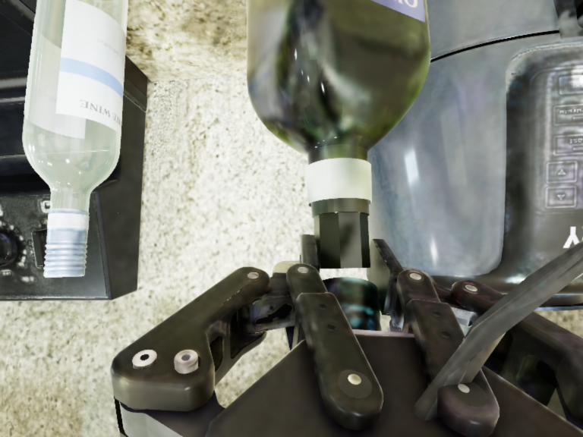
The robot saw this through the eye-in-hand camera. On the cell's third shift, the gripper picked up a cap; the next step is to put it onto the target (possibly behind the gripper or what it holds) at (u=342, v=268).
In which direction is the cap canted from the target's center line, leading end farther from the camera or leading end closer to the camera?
Farther
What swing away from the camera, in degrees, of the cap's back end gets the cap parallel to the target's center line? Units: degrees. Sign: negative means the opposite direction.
27
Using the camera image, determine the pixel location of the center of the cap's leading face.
(344, 290)
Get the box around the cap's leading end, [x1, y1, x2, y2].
[311, 276, 377, 302]
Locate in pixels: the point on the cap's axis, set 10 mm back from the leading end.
(344, 311)
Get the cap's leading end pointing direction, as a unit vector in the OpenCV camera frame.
[0.05, -0.82, 0.57]
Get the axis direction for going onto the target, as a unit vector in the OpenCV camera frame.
[-0.02, -0.99, 0.14]
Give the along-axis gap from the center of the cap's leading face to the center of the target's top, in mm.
10.6 mm
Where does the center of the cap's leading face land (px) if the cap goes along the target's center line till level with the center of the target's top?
(343, 268)
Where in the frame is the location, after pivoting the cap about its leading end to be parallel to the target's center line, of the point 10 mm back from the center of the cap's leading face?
(344, 312)
